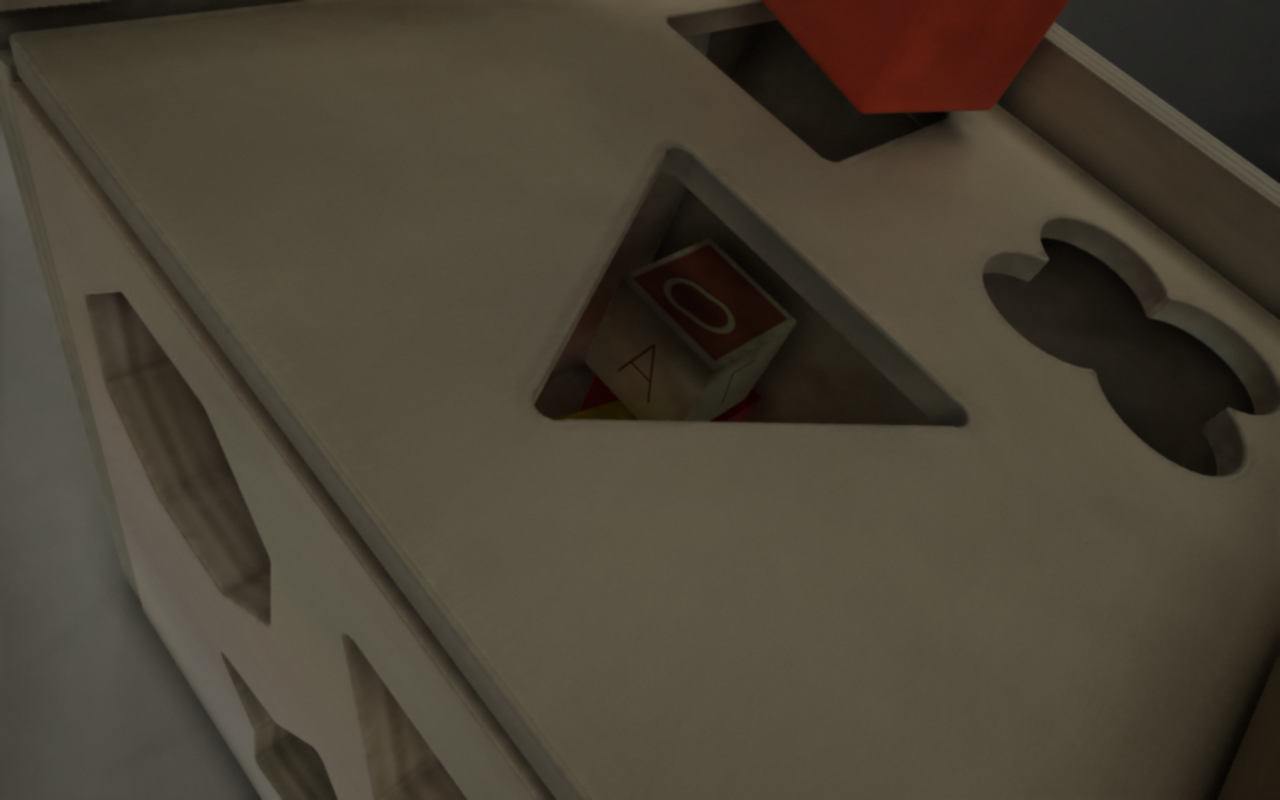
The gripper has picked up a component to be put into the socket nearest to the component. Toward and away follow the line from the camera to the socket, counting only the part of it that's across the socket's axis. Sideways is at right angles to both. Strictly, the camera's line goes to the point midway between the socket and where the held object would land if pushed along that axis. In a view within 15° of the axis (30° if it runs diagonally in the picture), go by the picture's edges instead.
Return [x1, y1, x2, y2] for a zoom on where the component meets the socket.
[530, 0, 1250, 720]
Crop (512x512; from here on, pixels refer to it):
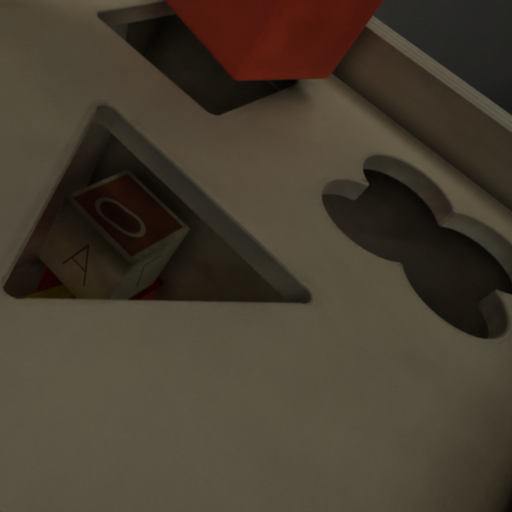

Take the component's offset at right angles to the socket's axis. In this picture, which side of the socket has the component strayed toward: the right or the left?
It has strayed toward the right.

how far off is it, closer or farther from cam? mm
farther, 4 mm

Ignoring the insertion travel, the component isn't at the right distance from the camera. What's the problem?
It's too far from the camera.

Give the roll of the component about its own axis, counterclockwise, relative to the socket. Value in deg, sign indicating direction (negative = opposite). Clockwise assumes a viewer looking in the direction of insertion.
-15

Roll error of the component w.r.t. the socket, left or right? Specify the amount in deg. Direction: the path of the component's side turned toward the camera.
15° left
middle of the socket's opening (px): [200, 49]
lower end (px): [244, 40]
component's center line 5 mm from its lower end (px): [256, 18]
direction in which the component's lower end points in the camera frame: [-0.31, 0.60, 0.74]
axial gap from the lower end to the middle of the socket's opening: 0.4 cm
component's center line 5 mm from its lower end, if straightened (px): [257, 18]
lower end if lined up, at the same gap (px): [210, 31]
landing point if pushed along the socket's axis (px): [234, 57]
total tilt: 0°
